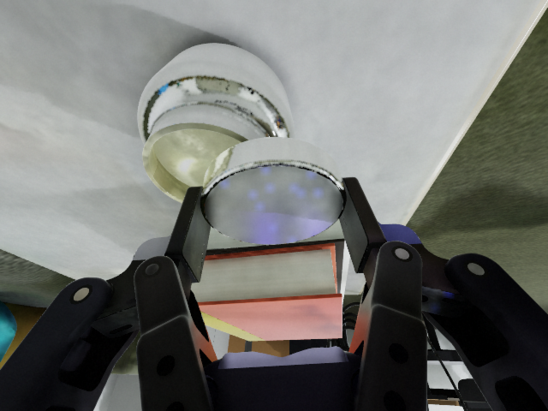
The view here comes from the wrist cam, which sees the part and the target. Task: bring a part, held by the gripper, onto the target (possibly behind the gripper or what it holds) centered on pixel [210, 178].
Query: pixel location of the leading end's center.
[272, 190]
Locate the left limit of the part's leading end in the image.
[203, 184]
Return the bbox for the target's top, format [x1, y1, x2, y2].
[141, 124, 274, 214]
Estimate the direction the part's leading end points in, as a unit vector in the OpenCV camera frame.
[-0.04, -0.82, 0.58]
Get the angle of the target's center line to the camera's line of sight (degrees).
51°
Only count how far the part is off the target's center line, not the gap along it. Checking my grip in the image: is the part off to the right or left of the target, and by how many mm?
Right, 30 mm
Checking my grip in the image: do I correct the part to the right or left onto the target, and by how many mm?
Left, 30 mm
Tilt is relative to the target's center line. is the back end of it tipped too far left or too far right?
right
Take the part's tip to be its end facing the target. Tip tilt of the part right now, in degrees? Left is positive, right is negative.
+4°
